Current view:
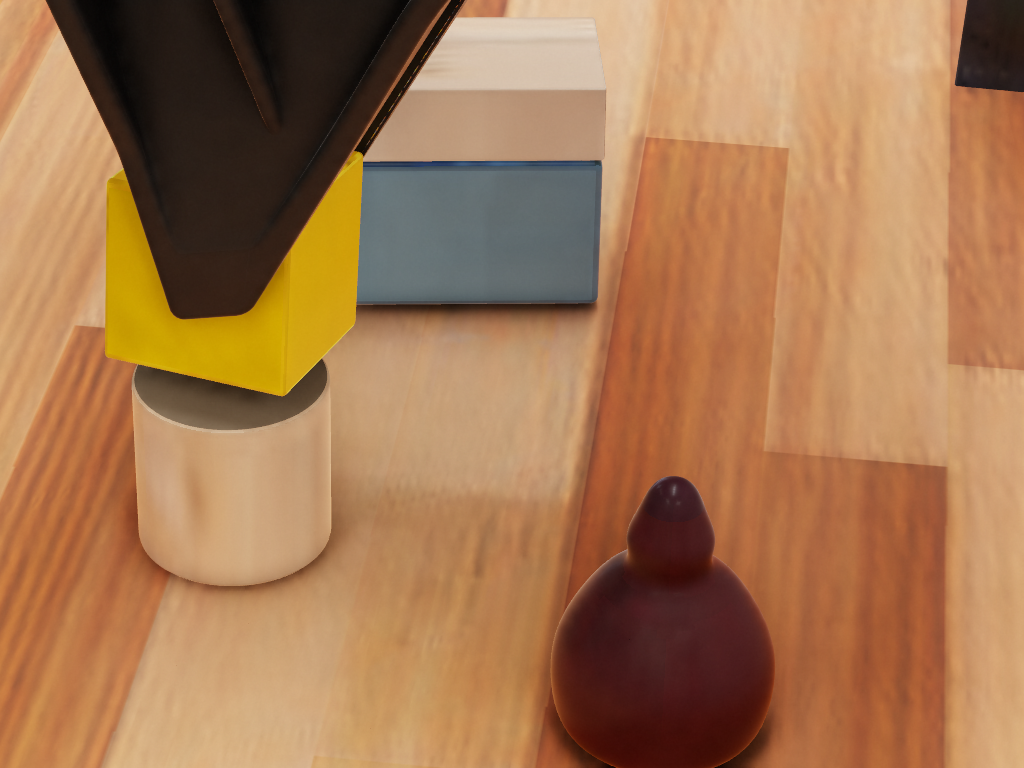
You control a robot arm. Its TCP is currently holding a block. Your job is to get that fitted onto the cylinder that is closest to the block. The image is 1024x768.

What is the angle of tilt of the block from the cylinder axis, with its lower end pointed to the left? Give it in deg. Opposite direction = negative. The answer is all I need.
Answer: +2.9

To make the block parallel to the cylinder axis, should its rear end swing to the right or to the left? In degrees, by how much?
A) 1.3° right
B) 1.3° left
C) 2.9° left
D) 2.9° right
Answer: C

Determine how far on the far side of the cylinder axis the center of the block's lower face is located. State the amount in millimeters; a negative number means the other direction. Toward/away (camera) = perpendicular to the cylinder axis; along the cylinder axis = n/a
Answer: -0.5

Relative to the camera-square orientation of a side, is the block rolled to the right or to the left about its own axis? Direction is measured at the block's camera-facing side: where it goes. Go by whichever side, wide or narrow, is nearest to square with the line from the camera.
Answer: Left

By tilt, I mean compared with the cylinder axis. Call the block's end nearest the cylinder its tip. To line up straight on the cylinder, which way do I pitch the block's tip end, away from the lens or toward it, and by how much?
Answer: Away from the lens, 6.2°

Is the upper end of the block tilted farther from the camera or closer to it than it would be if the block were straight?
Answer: farther
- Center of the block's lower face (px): (232, 341)
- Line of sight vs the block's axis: 63.9°
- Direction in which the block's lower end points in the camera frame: [-0.07, 0.89, 0.45]
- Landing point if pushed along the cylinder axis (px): (233, 377)
